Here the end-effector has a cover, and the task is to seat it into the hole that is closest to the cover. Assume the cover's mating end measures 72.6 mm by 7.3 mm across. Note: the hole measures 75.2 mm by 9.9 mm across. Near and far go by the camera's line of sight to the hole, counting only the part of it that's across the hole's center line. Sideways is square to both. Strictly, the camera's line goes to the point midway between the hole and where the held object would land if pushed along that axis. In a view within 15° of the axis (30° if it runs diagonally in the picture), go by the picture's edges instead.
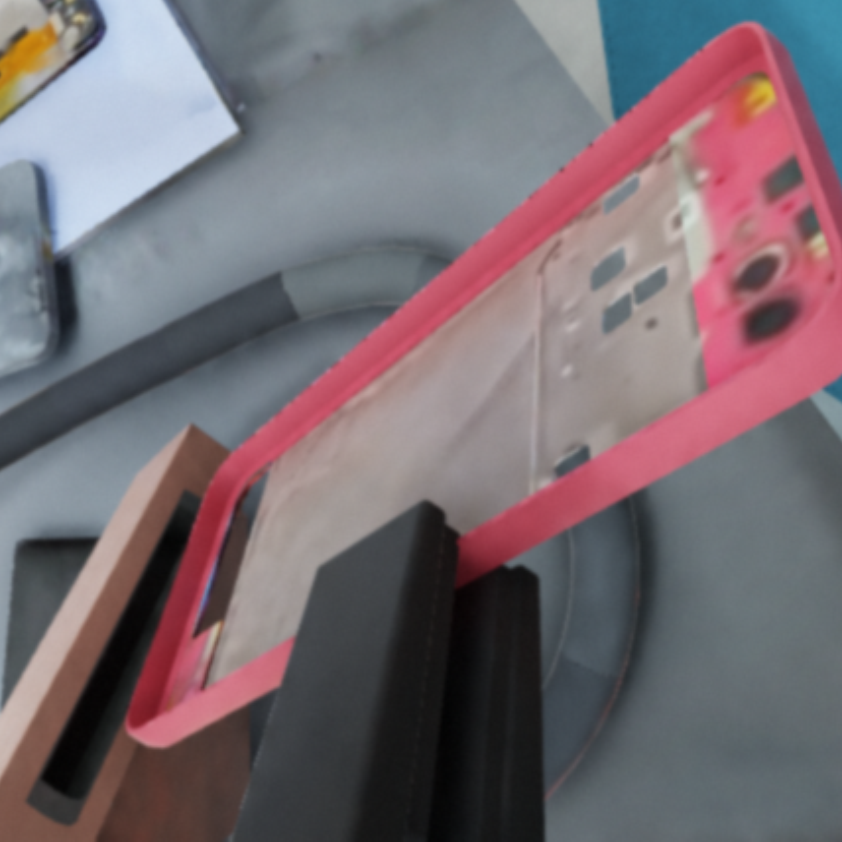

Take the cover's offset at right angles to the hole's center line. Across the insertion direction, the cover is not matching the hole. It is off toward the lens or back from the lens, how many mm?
Back from the lens, 4.4 mm.
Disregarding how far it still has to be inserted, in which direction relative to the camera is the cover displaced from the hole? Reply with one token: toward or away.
away
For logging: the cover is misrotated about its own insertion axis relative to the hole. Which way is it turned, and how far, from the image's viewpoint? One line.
counterclockwise 5 degrees
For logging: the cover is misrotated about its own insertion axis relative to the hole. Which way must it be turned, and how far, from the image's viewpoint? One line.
clockwise 5 degrees
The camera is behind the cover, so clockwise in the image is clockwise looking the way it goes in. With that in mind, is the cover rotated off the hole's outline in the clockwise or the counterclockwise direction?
It's rotated off in the counterclockwise direction.
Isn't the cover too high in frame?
Yes
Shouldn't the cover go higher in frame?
No
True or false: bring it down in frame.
True
